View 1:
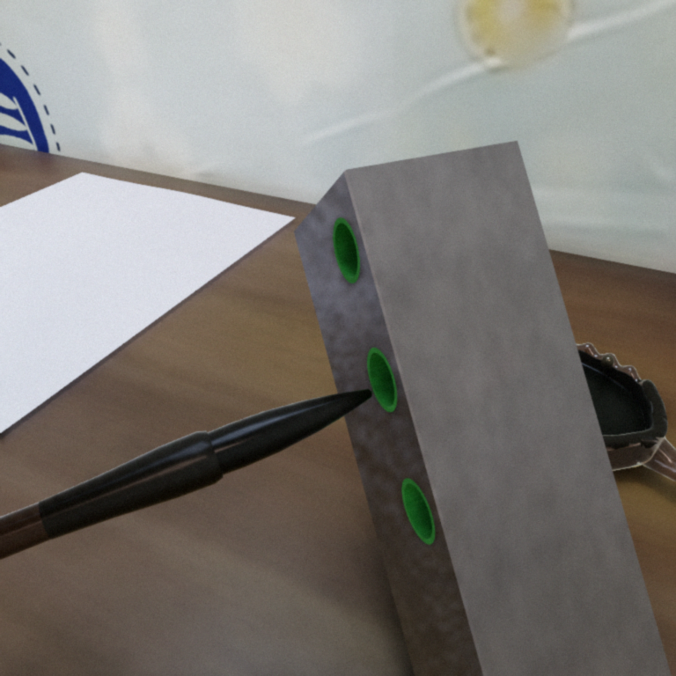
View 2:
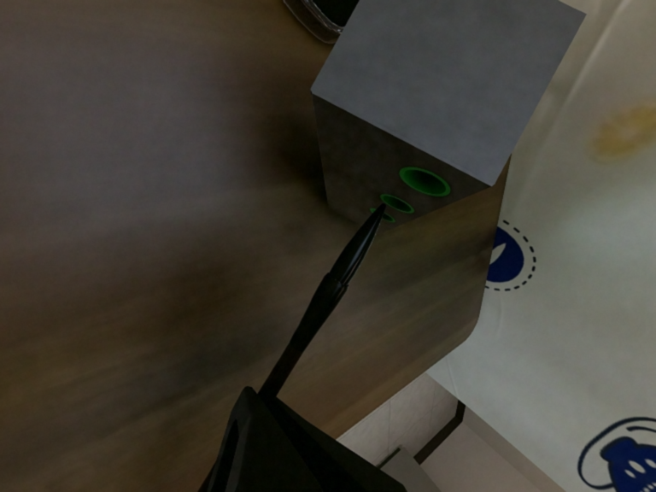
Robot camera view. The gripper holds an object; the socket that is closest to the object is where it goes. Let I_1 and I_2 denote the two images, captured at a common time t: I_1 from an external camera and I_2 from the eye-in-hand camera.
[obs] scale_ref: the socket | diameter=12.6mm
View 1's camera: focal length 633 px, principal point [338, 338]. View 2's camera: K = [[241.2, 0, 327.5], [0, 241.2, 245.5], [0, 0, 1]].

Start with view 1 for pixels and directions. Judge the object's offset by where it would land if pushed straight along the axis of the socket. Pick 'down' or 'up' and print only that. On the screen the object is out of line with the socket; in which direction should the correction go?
up
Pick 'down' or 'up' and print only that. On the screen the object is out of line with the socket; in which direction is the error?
down
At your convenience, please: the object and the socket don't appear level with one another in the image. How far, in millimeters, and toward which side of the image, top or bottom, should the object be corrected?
Toward the top, 2 mm
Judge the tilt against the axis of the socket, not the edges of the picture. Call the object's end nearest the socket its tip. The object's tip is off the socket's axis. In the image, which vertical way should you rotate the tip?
Down
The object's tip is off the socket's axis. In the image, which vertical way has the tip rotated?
Up
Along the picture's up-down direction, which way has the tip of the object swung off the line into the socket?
Upward
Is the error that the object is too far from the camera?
Yes
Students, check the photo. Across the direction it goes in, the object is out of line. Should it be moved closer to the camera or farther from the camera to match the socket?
Closer
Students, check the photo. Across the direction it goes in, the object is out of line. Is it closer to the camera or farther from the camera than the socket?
Farther
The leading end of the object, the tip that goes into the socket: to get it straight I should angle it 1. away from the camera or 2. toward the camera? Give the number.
1
